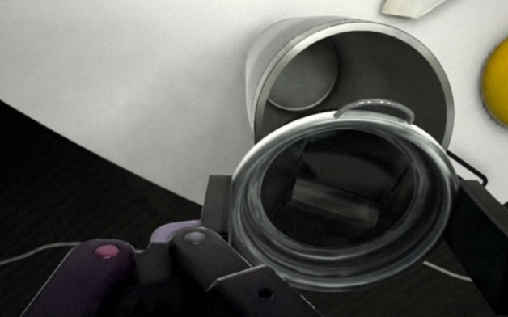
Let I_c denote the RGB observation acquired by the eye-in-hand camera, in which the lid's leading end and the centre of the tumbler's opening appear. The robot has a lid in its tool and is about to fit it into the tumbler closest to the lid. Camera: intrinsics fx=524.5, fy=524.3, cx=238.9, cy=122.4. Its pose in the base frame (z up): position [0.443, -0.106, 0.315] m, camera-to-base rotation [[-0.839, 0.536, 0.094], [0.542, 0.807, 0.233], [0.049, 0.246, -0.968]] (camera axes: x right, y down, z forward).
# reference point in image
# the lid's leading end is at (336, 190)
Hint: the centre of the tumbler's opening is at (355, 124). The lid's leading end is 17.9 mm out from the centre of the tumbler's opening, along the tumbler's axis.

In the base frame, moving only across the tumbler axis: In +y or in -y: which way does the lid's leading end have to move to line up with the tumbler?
-y
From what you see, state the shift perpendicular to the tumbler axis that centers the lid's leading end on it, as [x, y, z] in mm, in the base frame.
[-17.7, -9.0, 0.0]
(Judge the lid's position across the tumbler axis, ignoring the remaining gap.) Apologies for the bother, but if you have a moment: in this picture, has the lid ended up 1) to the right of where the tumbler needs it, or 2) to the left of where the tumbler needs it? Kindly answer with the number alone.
2
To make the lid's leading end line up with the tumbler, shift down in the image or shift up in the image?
up
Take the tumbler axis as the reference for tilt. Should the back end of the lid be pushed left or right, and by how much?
Right, 4°
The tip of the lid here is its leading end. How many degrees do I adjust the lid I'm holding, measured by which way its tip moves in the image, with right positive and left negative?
-4°
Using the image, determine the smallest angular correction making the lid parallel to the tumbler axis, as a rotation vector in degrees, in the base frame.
[13, -13, 0]
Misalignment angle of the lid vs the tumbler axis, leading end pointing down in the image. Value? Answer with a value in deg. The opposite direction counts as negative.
-18
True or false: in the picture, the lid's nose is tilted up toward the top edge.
True
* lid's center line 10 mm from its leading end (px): (340, 211)
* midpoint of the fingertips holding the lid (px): (336, 197)
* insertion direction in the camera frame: [-0.05, -0.25, 0.97]
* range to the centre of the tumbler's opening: 18.8 cm
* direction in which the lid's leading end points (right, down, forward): [0.02, -0.54, 0.84]
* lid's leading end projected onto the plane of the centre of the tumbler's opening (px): (324, 171)
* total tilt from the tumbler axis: 19°
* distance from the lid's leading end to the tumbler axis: 20 mm
